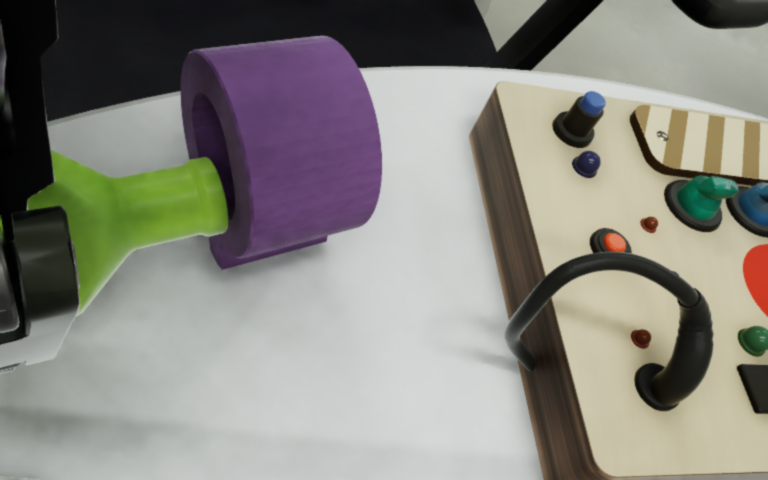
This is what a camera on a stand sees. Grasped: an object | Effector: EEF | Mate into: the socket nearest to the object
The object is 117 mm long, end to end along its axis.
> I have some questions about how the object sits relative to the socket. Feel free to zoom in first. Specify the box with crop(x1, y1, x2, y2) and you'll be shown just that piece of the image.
crop(0, 20, 340, 360)
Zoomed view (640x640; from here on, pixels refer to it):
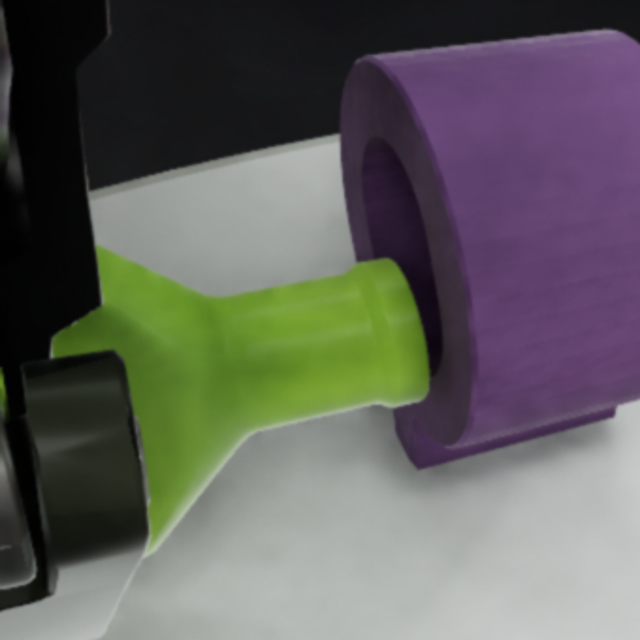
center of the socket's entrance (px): (400, 259)
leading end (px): (405, 329)
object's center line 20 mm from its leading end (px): (263, 360)
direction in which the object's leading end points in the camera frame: [0.86, -0.24, 0.44]
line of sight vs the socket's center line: 76 degrees
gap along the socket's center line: 1.9 mm
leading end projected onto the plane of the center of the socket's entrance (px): (418, 326)

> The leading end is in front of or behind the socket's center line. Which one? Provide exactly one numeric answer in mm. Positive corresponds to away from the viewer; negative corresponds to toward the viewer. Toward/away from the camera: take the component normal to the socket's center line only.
-1.3

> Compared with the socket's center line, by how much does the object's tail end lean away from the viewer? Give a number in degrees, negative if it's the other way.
1

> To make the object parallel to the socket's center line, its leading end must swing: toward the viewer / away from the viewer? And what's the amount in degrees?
1 degree away

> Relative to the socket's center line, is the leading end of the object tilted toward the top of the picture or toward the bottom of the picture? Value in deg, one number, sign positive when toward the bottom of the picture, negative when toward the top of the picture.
0

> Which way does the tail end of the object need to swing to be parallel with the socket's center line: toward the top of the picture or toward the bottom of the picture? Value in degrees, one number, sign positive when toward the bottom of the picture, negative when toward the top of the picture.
0
